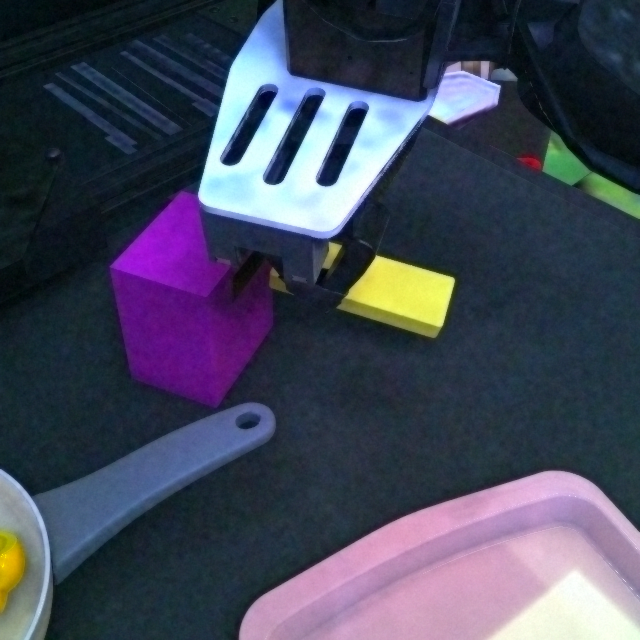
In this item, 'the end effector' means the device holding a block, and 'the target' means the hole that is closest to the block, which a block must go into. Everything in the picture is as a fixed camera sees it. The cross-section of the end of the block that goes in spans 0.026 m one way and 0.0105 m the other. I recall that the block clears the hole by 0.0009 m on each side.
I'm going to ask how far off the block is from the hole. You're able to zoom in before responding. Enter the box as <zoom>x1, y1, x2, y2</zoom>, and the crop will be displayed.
<zoom>130, 0, 510, 380</zoom>
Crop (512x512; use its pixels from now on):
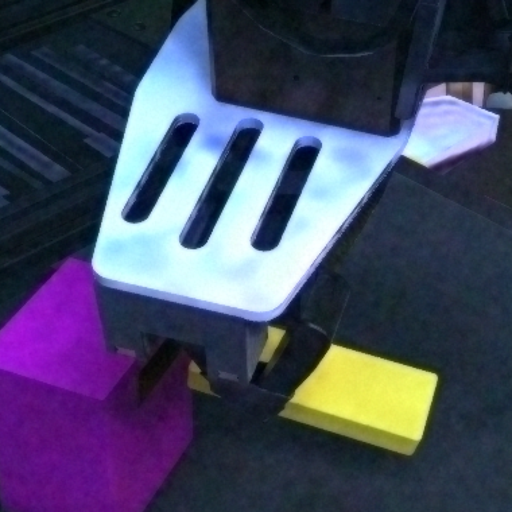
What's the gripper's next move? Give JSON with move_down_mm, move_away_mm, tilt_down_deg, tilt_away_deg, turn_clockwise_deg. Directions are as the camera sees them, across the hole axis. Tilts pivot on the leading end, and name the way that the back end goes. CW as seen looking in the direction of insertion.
{"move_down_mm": 8.2, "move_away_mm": -19.7, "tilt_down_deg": 0, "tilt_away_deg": -8, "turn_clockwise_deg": 12}
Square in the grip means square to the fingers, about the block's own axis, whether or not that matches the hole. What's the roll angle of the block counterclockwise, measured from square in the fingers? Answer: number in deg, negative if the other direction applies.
3
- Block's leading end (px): (199, 348)
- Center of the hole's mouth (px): (159, 363)
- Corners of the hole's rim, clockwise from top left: (179, 322), (180, 352), (140, 405), (138, 375)
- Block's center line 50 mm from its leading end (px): (346, 392)
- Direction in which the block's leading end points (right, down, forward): [-0.95, -0.29, 0.14]
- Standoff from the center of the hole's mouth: 4.1 mm
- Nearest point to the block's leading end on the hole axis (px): (171, 366)
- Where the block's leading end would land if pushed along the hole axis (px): (188, 344)
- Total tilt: 8°
